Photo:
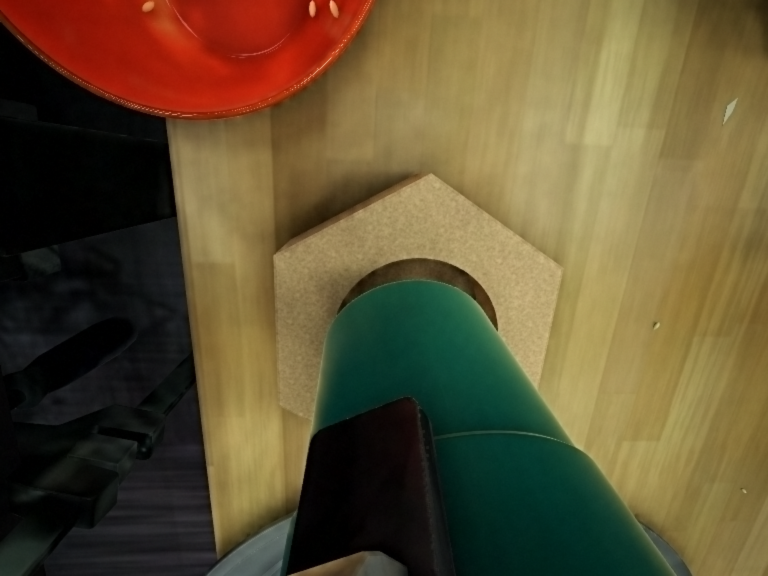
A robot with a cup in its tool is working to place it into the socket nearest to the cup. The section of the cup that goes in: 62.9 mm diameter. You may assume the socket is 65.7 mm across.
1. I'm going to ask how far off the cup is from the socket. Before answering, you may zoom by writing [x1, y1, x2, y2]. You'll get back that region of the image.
[180, 20, 650, 490]
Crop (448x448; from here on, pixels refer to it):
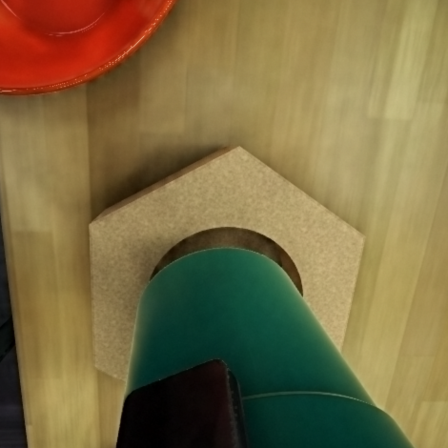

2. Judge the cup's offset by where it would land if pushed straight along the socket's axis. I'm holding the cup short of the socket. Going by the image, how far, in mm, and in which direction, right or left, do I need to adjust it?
4 mm, right

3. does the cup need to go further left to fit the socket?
no

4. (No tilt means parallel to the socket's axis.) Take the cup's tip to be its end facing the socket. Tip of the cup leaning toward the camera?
Yes

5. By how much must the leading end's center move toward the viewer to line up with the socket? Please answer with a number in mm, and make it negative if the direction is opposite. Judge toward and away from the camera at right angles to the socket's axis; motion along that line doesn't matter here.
-5
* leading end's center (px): (215, 307)
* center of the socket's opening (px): (225, 304)
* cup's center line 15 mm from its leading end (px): (222, 338)
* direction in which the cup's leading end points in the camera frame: [-0.11, -0.58, 0.81]
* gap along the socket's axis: 10 mm
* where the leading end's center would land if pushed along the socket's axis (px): (212, 296)
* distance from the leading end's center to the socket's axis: 6 mm
